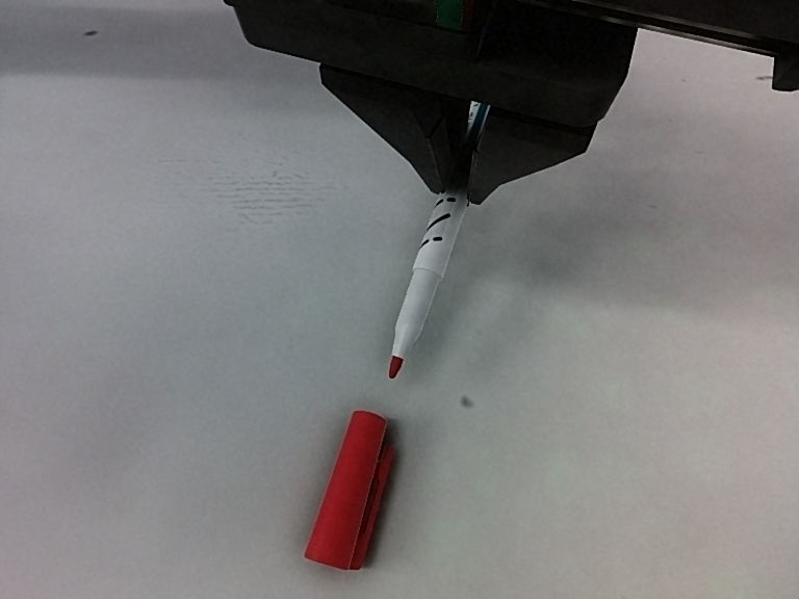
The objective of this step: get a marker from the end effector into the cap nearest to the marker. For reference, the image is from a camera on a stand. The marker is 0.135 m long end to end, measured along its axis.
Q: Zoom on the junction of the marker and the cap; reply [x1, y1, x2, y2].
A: [310, 260, 490, 440]
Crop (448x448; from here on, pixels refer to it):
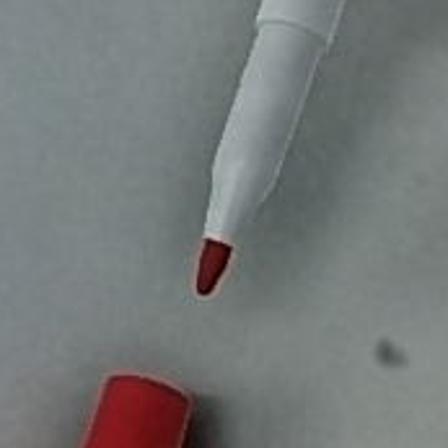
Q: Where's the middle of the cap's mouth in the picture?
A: (148, 391)
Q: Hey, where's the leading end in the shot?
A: (201, 295)
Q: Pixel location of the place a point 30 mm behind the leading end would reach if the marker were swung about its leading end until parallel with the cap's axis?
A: (260, 92)
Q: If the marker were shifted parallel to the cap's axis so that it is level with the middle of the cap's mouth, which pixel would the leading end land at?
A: (177, 379)
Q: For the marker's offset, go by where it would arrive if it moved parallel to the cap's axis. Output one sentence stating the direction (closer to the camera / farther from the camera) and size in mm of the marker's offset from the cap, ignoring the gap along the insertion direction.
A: The marker is 8.0 mm closer to the camera.
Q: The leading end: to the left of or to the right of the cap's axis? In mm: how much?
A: Right, 2.8 mm
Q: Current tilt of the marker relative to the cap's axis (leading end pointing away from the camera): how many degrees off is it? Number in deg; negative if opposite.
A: +14
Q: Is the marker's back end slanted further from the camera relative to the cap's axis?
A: No
